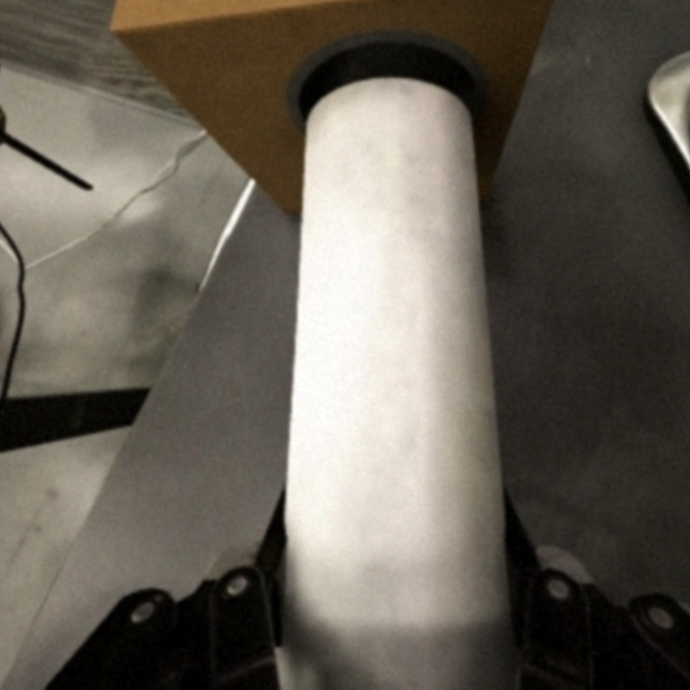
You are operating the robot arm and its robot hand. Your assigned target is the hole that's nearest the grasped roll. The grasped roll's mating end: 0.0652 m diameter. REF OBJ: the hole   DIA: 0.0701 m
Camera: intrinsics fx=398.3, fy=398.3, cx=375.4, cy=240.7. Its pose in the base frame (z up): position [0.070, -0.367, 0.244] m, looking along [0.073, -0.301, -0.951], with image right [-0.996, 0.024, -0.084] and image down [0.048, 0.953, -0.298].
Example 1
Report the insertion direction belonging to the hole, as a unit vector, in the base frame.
[0.00, -1.00, 0.00]
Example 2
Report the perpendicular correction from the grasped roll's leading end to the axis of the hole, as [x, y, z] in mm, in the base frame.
[0.3, 0.0, 2.9]
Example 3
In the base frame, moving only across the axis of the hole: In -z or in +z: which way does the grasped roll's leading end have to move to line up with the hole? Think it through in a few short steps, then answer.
Move right ≈ -0.4 mm, along [-1.00, 0.00, -0.03]
Move away from the camera ≈ -2.8 mm, along [0.03, 0.00, -1.00]
z: -0.4 × -0.03 + -2.8 × -1.0 = 2.8 mm
Answer: +z
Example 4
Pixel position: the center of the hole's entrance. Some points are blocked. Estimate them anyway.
(386, 110)
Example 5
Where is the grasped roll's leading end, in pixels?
(388, 132)
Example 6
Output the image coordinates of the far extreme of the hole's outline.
(388, 154)
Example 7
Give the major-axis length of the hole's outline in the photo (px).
177
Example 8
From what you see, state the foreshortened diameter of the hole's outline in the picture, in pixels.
112
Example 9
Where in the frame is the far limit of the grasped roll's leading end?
(389, 170)
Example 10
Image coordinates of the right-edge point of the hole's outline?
(474, 105)
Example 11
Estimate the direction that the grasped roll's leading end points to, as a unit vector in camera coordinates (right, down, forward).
[0.00, -0.95, 0.30]
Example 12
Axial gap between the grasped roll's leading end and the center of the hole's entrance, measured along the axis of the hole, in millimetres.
8.5 mm
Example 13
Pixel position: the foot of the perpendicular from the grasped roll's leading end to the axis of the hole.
(387, 128)
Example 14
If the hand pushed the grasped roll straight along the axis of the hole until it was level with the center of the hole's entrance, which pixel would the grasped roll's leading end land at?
(387, 114)
